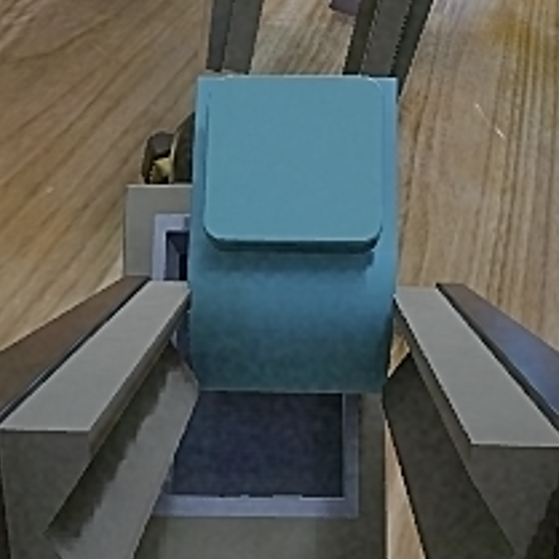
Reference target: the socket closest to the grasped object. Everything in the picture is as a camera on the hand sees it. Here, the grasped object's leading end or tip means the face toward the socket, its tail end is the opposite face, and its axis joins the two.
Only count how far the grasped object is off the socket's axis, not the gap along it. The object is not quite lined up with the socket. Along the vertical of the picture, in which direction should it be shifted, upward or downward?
Downward

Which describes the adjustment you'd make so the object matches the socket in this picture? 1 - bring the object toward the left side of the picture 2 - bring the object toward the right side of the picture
1
